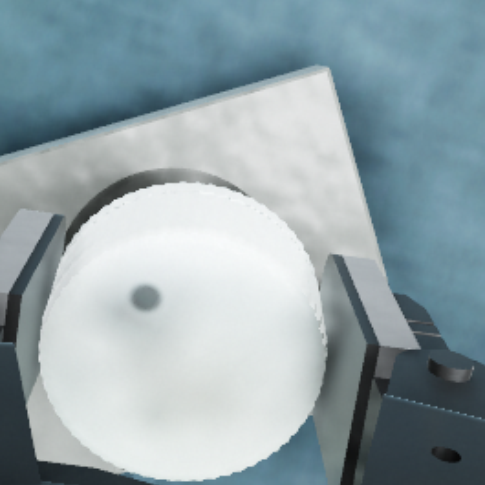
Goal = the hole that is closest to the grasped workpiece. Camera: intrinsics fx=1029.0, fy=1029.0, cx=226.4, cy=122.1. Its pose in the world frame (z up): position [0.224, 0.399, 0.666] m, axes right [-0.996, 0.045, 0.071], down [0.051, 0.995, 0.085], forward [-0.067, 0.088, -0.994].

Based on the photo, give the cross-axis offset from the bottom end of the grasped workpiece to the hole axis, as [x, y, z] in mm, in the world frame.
[1.9, 2.7, 0.0]
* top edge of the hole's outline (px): (171, 167)
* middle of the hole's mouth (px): (172, 284)

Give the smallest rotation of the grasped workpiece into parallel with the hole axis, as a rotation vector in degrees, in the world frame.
[13, -4, 0]

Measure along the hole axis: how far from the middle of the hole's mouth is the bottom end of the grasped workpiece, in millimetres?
Hard to tell from nearly end-on: about 13 to 33 mm. A look from the side would settle it.
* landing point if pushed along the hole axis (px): (182, 268)

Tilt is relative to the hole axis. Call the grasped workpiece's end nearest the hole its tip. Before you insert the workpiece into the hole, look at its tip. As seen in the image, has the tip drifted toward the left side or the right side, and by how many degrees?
The right side, 4 degrees

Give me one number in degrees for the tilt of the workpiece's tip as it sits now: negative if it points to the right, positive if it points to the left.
-4°
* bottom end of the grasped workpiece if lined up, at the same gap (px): (174, 320)

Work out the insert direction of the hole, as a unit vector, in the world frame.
[0.00, 0.00, -1.00]

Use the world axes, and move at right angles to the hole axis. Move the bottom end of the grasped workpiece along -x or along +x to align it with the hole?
+x

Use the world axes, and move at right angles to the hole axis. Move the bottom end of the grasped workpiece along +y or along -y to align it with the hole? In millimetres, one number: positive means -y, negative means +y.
-2.7
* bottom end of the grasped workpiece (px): (186, 302)

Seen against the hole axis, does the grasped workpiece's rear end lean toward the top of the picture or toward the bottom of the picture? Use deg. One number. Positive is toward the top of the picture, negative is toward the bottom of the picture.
-14

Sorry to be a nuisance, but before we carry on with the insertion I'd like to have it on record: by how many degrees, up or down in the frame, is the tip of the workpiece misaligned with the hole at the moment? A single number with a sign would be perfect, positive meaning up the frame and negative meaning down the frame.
+14°
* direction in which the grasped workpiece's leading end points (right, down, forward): [-0.01, -0.32, 0.95]
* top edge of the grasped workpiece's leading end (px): (184, 179)
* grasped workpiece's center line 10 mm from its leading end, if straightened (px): (188, 320)
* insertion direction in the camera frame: [-0.07, -0.08, 0.99]

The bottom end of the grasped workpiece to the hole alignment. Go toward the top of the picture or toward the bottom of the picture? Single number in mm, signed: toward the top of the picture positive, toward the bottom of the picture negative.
-2.7

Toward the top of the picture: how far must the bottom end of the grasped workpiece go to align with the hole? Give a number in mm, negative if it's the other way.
-2.7
